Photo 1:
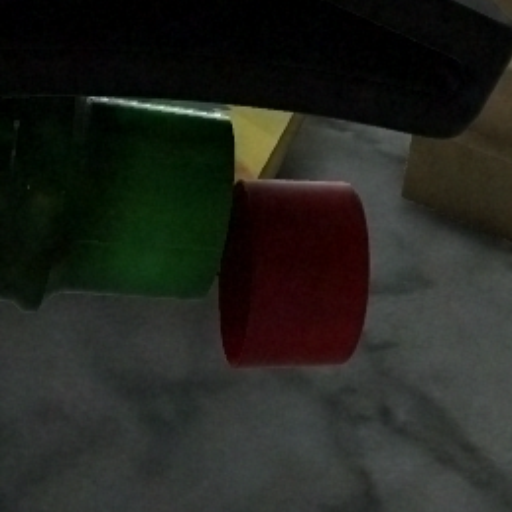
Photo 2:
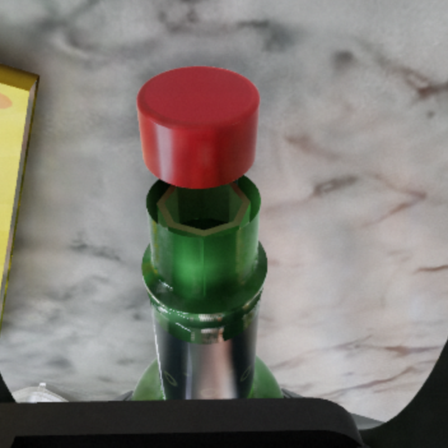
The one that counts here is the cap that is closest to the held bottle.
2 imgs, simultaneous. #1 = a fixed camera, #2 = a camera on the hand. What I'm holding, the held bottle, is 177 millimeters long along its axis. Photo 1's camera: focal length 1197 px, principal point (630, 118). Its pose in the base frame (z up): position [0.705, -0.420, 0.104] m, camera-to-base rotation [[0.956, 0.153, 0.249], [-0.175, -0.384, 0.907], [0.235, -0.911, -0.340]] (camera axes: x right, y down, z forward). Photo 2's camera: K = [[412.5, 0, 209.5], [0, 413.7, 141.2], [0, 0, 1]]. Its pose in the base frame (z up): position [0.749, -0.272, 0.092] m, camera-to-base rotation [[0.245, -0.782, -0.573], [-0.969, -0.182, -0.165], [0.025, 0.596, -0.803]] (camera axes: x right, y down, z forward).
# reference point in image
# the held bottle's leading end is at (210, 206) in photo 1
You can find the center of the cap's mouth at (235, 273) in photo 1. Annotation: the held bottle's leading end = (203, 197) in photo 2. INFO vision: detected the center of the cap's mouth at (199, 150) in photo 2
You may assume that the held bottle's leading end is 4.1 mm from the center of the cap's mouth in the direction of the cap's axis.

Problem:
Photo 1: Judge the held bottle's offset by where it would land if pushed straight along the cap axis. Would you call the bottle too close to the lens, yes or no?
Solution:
Yes

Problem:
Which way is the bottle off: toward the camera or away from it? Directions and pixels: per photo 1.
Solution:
Toward the camera, 5.3 mm.

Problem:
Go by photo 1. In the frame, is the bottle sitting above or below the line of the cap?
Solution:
Above

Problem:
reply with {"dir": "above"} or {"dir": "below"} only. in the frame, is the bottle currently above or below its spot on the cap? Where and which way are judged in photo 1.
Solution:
{"dir": "above"}

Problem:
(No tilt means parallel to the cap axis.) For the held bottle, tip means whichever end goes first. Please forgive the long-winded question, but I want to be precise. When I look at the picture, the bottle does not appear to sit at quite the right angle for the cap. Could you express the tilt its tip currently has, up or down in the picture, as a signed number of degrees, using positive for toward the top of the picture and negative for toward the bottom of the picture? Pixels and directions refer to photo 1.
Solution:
-5°

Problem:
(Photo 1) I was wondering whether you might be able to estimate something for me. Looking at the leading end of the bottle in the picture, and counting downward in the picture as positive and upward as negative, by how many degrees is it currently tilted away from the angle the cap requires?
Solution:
+5°

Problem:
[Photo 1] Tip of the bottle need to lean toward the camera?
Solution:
Yes

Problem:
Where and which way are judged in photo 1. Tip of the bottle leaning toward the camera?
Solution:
No
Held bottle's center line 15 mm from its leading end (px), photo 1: (73, 192)
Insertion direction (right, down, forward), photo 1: [0.88, 0.05, 0.47]
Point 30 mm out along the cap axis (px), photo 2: (201, 245)
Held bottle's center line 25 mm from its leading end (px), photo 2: (205, 284)
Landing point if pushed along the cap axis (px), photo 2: (203, 181)
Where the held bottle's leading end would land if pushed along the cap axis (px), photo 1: (245, 207)
